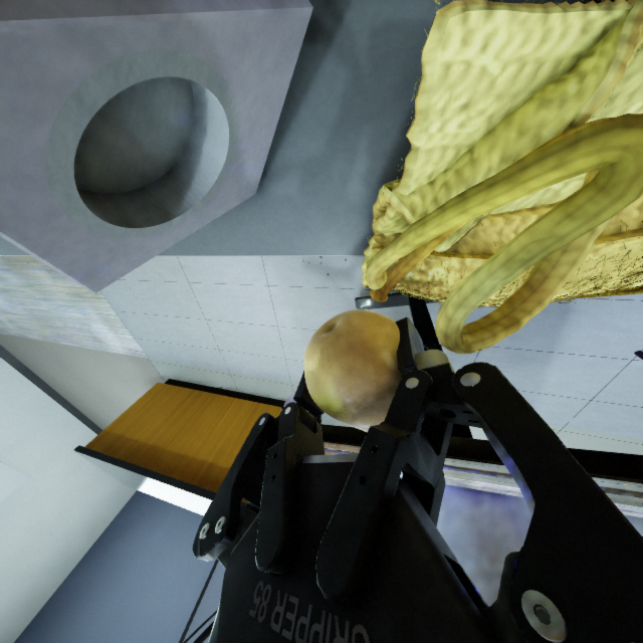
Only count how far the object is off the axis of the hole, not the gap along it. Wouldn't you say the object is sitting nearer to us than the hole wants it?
No

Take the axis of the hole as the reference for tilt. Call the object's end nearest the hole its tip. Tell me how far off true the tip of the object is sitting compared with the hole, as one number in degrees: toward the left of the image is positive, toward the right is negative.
-6°

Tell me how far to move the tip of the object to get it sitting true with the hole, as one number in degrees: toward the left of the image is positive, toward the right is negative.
6°

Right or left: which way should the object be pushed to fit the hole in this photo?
It should be pushed to the left.

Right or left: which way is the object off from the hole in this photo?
It's off to the right.

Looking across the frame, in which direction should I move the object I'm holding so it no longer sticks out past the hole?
To the left.
